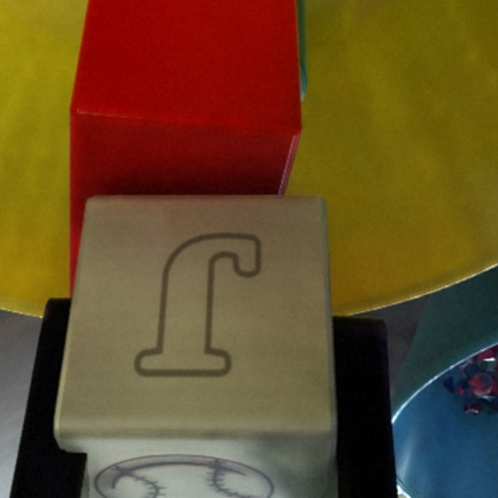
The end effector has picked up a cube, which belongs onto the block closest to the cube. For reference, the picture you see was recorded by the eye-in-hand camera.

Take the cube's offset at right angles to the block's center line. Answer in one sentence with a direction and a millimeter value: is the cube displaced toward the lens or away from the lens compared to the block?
It is displaced 5.8 mm toward the lens.
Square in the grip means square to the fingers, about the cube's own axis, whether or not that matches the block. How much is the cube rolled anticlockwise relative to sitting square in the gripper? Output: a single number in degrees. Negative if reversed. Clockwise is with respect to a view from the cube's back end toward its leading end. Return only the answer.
7
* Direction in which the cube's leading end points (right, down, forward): [0.01, -0.71, 0.70]
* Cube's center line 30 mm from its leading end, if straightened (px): (200, 479)
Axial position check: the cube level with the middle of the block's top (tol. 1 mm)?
No
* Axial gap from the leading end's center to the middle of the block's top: 0.33 cm
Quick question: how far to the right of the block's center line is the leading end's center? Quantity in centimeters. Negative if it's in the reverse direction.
0.61
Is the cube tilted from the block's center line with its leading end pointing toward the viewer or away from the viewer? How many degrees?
Toward, 1°
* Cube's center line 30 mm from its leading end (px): (201, 480)
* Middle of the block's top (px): (169, 249)
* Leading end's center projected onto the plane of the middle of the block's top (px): (213, 229)
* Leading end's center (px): (212, 250)
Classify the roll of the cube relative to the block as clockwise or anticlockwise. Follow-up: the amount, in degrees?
Anticlockwise, 9°
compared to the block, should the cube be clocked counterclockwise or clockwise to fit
clockwise
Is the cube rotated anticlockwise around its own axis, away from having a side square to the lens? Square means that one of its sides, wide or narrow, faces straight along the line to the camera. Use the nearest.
Yes
